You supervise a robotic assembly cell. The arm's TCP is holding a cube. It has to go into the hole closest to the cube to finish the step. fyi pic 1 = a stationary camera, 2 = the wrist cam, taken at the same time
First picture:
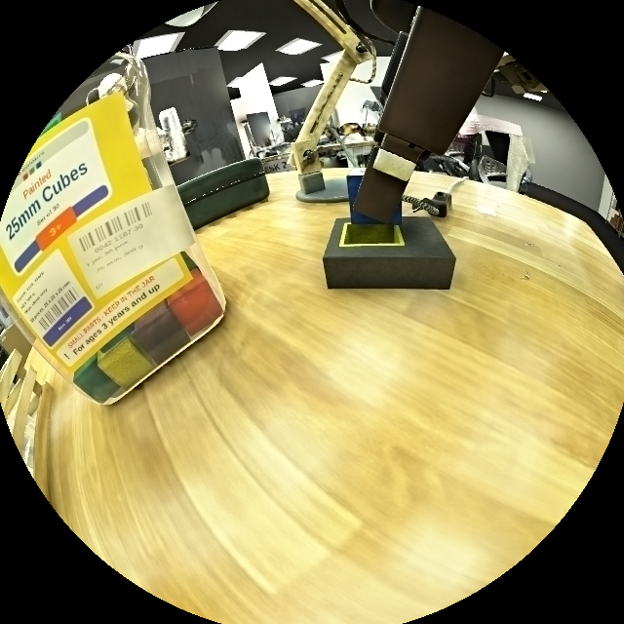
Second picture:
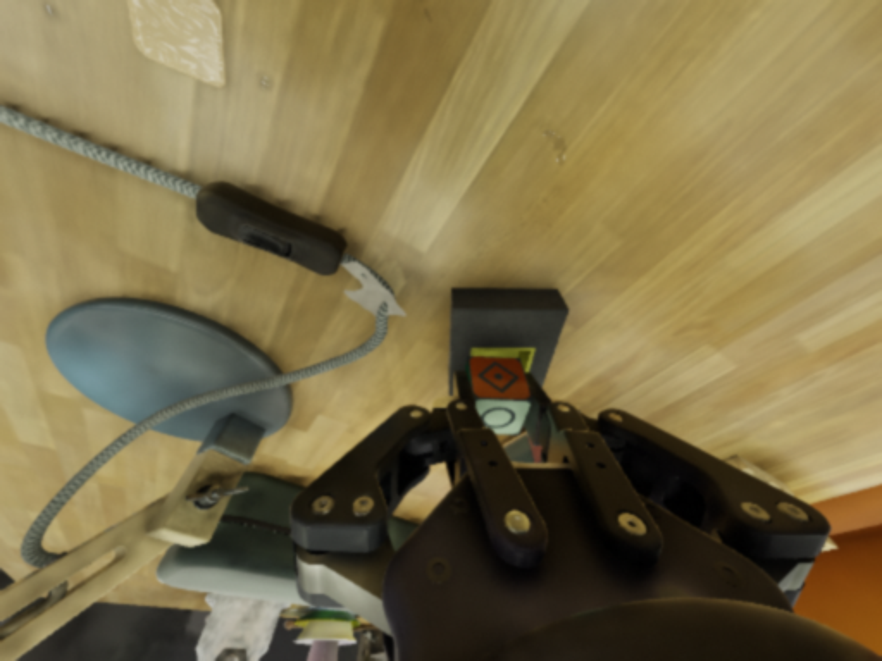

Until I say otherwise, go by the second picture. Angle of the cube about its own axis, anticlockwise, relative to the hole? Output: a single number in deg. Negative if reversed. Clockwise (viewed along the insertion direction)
-4

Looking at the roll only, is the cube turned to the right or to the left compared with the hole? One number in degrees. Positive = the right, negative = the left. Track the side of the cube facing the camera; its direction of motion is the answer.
4

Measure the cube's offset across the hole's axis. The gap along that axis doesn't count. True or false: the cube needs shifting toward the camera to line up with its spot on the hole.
False

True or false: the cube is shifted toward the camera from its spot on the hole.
True
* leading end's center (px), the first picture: (376, 216)
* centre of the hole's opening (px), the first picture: (371, 232)
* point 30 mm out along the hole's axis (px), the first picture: (367, 185)
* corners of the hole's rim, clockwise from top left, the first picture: (347, 224), (394, 222), (400, 243), (343, 244)
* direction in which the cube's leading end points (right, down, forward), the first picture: [0.17, 0.71, 0.68]
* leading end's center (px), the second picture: (489, 375)
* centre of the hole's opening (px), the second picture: (499, 369)
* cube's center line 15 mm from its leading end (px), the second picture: (493, 395)
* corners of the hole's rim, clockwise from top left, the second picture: (475, 350), (530, 350), (520, 386), (471, 386)
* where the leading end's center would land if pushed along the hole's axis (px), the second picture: (487, 364)
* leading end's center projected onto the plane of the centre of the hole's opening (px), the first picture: (377, 227)

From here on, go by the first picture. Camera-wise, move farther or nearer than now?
Nearer

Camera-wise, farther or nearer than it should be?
Farther

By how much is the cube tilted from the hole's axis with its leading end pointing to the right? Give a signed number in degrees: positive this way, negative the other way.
-1
